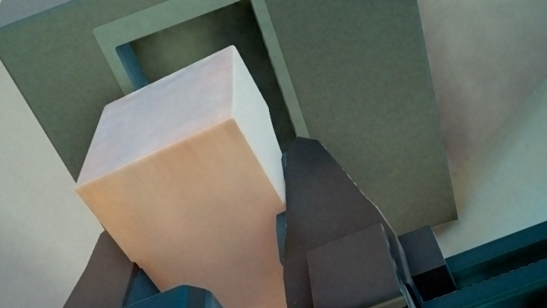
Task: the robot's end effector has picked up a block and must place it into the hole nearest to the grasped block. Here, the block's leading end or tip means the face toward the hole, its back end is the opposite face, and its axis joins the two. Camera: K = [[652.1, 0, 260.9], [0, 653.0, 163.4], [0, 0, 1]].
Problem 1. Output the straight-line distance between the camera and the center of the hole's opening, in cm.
15.3 cm
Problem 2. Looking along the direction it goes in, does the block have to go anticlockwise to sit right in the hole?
No
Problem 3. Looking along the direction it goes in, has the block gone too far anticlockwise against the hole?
Yes
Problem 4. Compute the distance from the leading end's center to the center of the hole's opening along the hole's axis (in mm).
16
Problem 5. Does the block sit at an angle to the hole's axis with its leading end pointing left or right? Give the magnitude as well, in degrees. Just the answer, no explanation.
6° right
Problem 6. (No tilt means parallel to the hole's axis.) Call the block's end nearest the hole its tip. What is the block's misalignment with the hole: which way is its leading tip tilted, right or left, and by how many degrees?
Right, 6 degrees
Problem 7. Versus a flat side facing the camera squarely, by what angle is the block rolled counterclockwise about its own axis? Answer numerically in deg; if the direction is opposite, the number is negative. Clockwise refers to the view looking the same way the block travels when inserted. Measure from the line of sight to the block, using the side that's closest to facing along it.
27
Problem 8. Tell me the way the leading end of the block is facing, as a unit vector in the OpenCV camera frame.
[-0.04, -0.54, 0.84]
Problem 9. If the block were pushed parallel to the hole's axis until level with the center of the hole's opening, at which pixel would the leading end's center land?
(229, 149)
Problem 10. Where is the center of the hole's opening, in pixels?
(230, 139)
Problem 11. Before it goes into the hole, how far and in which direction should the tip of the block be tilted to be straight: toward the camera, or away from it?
2° toward the camera
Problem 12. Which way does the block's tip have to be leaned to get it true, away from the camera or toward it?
Toward
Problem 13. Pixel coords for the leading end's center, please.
(238, 188)
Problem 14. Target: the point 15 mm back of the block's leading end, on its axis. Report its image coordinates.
(238, 232)
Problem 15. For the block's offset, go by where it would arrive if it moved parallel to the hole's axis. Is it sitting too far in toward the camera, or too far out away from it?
Too far out away from it
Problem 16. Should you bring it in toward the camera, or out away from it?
In toward the camera
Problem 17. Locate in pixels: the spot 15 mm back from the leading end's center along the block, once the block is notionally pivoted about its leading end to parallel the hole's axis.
(247, 232)
